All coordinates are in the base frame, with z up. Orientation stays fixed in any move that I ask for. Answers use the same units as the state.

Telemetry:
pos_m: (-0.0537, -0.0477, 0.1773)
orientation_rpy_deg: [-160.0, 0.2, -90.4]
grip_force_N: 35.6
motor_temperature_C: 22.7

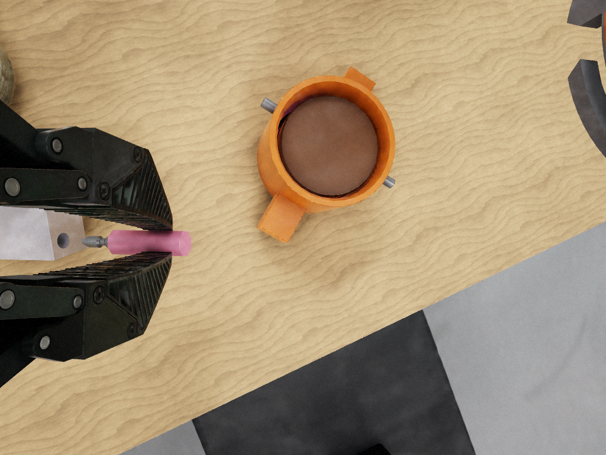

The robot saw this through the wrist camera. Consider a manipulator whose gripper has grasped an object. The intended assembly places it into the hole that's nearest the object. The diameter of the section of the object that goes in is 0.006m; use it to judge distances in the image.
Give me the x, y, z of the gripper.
(-0.0537, -0.0477, 0.1773)

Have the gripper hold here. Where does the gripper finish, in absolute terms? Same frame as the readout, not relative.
(-0.0537, -0.0477, 0.1773)
